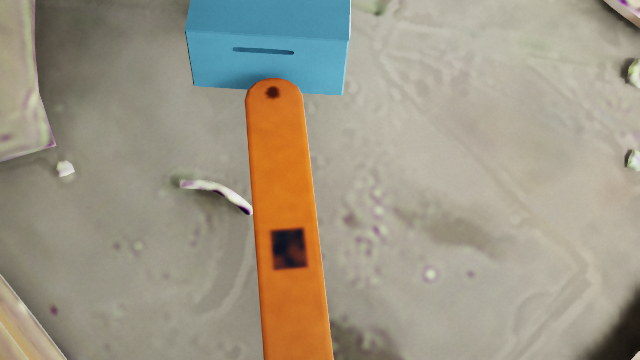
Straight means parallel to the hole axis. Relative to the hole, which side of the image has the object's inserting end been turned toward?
Left

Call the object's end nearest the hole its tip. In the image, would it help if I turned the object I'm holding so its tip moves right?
Yes

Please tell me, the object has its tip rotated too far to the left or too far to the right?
Too far to the left.

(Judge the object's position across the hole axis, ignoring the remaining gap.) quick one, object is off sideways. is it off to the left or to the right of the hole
to the right

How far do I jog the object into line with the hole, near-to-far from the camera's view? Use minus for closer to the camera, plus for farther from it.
-8.4 mm

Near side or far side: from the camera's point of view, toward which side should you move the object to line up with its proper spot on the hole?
Near side

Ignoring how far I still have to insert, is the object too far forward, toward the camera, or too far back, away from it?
It's too far back.

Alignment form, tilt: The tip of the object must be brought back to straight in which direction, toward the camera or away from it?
The tip must be brought back 3° away from the camera.

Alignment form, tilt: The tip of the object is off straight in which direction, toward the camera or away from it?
The tip is off straight by 3° toward the camera.
